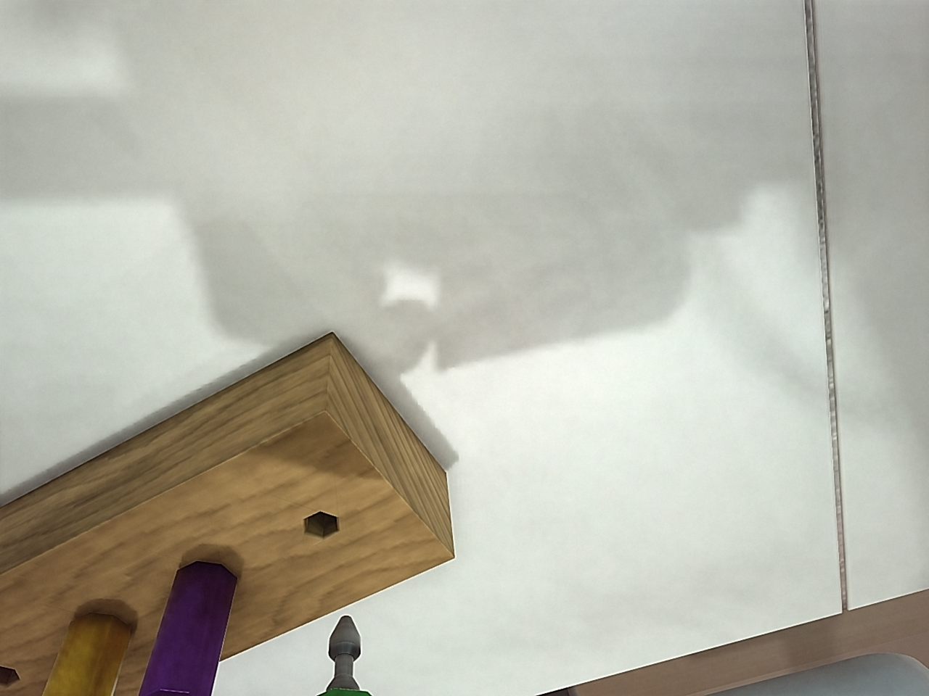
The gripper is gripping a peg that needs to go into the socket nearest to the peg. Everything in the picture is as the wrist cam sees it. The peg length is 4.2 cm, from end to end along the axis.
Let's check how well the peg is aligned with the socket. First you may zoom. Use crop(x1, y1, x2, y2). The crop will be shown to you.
crop(100, 246, 550, 696)
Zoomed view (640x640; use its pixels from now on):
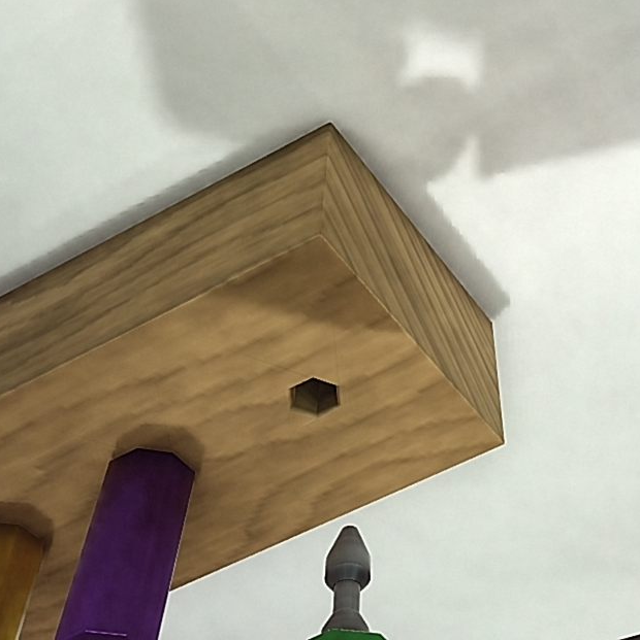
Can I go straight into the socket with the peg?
Not yet. Tilt the peg's tail end 5 degrees farther from the camera, pivoting on its leading end. Shift the peg 4.9 mm left and 8.7 mm farther from the camera. Then guide it straight in.
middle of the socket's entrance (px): (314, 398)
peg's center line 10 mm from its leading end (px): (346, 611)
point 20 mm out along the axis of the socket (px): (303, 530)
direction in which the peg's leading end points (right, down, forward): [-0.10, -0.50, 0.86]
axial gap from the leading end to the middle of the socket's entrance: 26.1 mm
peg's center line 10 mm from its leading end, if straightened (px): (346, 616)
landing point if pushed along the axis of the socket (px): (357, 351)
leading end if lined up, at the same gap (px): (299, 578)
